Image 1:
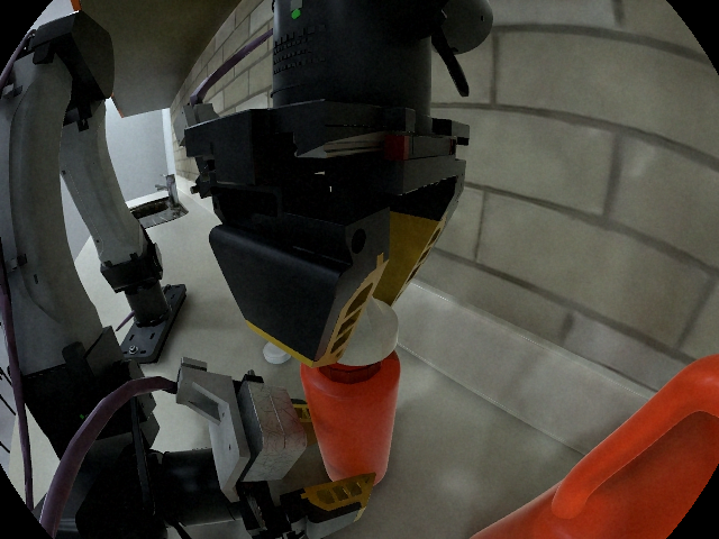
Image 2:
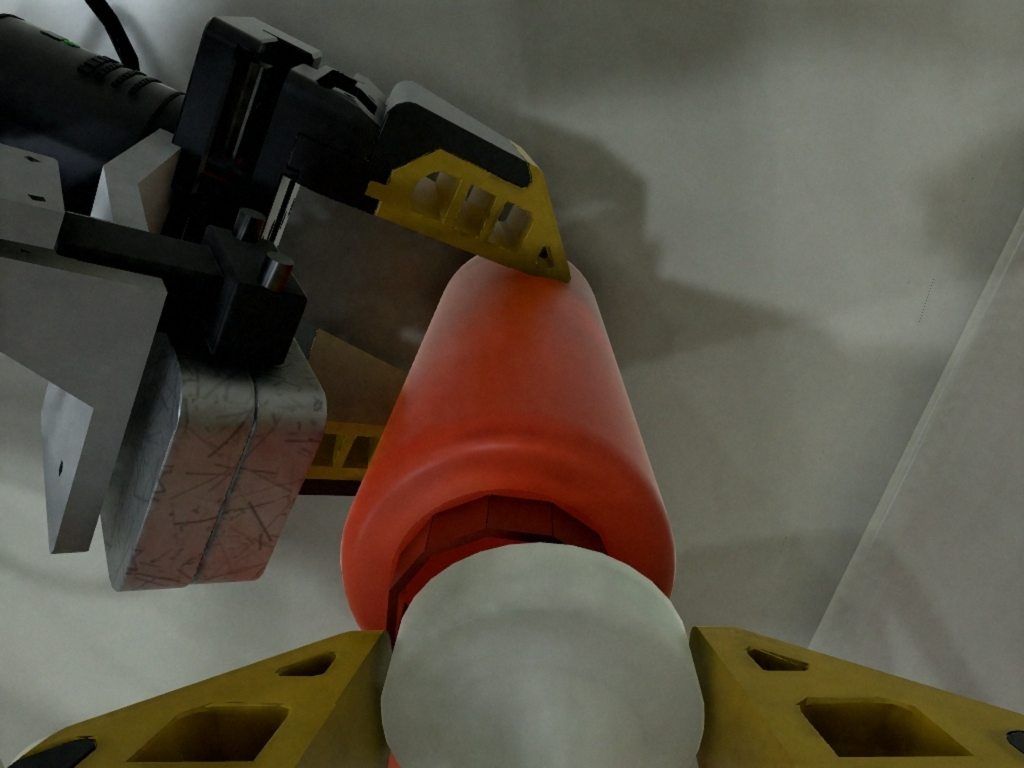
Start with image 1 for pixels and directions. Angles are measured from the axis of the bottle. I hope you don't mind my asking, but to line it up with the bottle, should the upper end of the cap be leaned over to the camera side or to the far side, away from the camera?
Far side
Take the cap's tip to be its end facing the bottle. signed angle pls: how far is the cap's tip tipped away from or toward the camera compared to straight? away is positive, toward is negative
+2°
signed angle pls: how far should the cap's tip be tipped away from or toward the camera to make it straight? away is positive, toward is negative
-2°
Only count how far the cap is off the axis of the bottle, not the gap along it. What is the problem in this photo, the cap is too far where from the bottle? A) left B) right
B
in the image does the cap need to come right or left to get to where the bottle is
left
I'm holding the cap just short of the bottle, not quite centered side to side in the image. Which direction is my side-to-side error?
Rightward.
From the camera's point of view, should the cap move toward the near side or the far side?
Toward the near side.
